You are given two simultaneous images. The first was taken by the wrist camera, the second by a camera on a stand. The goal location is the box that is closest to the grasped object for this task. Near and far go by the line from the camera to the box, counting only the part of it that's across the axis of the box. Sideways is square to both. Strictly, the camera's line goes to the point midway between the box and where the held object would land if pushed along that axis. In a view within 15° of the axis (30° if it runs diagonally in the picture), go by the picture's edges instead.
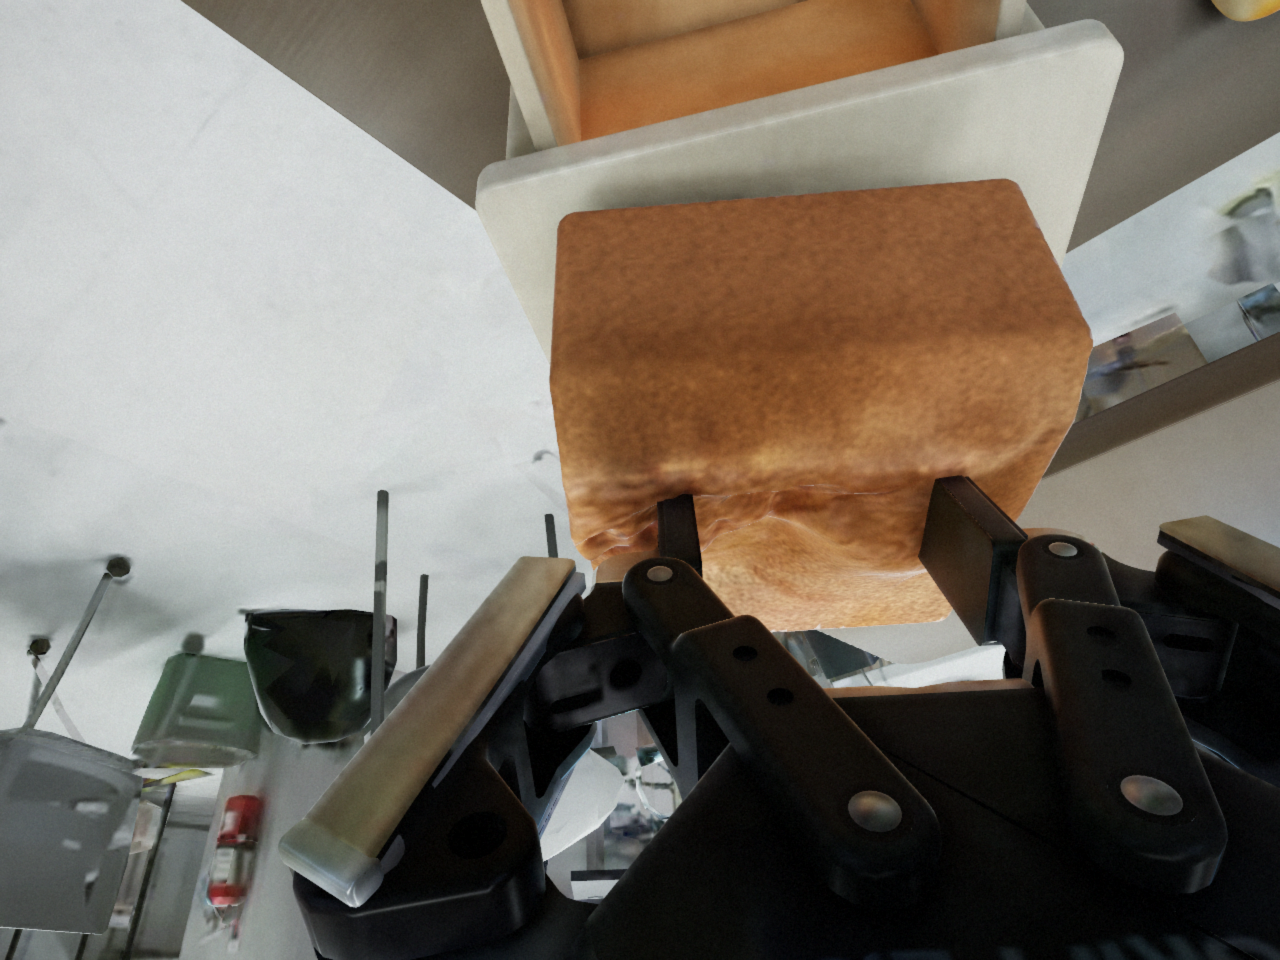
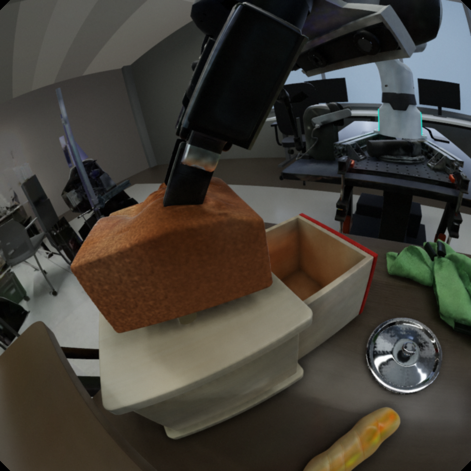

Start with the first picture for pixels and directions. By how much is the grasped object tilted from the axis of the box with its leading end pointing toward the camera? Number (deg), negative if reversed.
-1

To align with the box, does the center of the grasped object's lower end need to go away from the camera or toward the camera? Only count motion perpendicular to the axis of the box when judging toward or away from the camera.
away

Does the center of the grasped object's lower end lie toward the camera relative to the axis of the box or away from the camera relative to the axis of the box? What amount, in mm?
toward, 15 mm

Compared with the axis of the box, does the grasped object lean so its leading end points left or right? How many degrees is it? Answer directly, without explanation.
right, 1°

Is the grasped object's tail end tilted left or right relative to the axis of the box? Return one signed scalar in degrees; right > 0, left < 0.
-1

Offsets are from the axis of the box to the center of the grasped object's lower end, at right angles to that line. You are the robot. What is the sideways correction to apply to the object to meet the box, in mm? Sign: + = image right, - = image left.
+9 mm

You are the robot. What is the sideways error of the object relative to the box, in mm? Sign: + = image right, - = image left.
-9 mm

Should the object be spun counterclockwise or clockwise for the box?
Counterclockwise

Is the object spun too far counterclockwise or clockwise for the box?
Clockwise
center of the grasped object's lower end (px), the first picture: (765, 359)
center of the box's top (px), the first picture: (796, 349)
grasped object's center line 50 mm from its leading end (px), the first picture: (792, 512)
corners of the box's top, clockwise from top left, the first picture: (464, 193), (1138, 33), (1008, 449), (618, 513)
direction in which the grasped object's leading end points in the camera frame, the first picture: [-0.04, -0.82, 0.56]
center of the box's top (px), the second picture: (177, 297)
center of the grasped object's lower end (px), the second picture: (184, 270)
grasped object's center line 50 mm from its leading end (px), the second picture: (163, 214)
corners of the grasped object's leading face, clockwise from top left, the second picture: (131, 257), (231, 224), (273, 287), (118, 335)
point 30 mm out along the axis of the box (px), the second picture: (163, 269)
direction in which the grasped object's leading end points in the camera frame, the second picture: [0.19, 0.84, 0.50]
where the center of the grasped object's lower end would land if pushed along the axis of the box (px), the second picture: (190, 282)
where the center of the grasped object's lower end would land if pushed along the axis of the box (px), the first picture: (758, 322)
